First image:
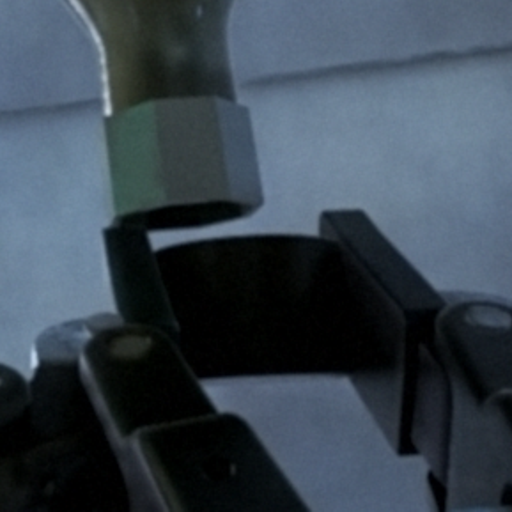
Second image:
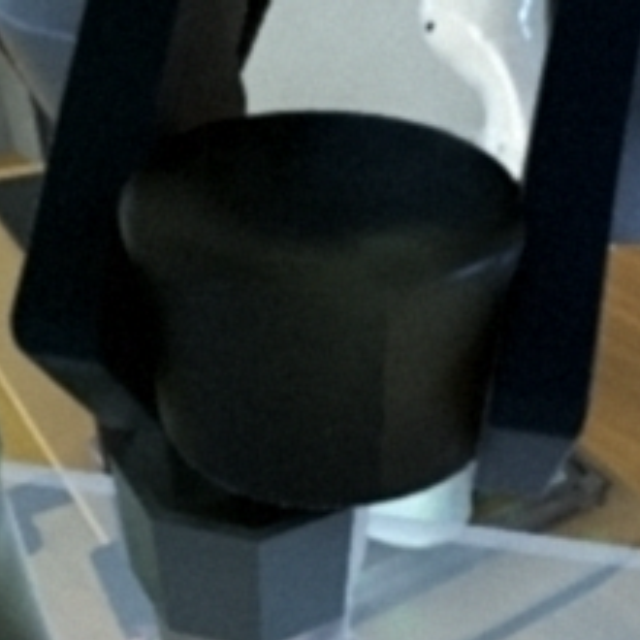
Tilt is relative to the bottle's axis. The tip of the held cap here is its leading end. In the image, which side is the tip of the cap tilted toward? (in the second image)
Right
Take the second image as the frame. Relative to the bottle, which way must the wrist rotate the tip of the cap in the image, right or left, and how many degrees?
Left, 3 degrees
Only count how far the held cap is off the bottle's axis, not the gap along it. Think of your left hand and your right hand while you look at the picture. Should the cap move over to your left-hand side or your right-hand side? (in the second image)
It should move over to the left-hand side.
